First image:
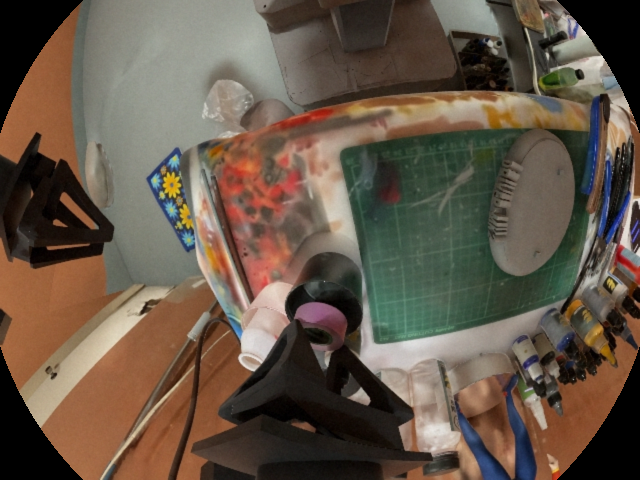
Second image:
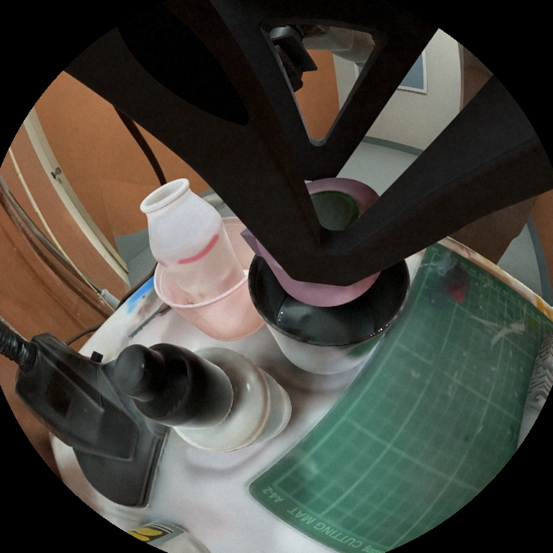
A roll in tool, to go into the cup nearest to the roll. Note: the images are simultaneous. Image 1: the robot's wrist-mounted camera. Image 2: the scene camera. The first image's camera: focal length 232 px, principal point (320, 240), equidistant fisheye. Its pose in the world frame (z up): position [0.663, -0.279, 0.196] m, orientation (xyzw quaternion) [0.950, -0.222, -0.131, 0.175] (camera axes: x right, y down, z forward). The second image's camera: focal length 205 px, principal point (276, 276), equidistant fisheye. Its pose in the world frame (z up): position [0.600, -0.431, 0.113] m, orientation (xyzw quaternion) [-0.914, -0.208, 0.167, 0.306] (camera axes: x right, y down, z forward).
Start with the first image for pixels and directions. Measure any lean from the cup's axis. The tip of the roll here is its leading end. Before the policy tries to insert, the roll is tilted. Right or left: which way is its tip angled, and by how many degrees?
Right, 1.6 degrees
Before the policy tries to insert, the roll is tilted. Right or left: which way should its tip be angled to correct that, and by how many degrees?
Left, 1.6 degrees
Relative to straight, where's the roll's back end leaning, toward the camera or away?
It's leaning away from the camera.
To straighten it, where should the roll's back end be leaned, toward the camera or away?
It should be leaned toward the camera.
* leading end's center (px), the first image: (321, 318)
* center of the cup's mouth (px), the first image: (323, 313)
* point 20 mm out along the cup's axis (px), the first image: (318, 330)
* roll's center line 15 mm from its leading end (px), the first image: (317, 334)
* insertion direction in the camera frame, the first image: [0.17, -0.39, 0.90]
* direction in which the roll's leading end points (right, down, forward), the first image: [0.23, -0.58, 0.78]
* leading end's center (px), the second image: (328, 253)
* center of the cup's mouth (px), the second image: (329, 264)
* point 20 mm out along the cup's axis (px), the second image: (329, 222)
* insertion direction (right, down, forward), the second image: [0.18, 0.63, 0.76]
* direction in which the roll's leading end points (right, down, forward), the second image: [0.39, 0.54, 0.75]
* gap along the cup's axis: 6.1 mm
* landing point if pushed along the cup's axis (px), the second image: (328, 265)
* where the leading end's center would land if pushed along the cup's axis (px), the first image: (322, 313)
